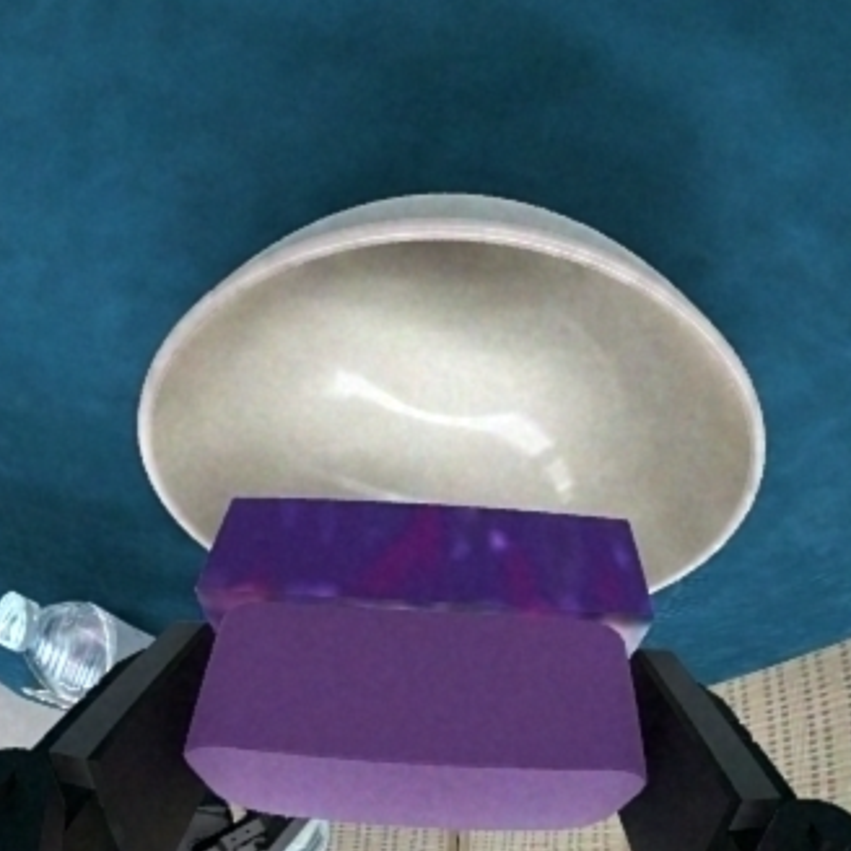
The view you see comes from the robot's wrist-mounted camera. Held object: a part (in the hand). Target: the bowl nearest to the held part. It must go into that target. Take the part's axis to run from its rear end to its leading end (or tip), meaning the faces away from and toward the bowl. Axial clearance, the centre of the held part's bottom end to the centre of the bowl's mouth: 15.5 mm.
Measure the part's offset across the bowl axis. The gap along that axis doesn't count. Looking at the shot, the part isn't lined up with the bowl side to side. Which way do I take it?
Right

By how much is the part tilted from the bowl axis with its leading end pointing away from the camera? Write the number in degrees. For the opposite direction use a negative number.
+14.8

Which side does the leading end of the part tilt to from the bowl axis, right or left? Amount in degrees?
left, 1.0°

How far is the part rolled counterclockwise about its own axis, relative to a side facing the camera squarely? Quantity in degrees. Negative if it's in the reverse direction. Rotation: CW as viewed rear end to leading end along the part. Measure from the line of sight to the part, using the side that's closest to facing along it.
-0.1

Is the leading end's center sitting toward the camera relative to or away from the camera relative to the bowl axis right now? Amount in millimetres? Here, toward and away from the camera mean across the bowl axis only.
toward, 5.5 mm

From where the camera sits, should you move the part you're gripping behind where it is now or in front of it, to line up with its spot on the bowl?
Behind

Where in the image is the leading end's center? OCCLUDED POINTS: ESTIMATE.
(427, 573)

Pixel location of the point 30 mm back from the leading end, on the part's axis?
(417, 738)

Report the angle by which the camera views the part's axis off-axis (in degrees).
48.6°

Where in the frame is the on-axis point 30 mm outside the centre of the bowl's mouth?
(438, 666)

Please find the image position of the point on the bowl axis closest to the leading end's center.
(443, 588)

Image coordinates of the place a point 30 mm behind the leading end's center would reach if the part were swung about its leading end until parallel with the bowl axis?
(413, 752)

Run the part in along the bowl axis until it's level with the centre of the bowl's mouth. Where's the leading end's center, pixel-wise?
(432, 497)
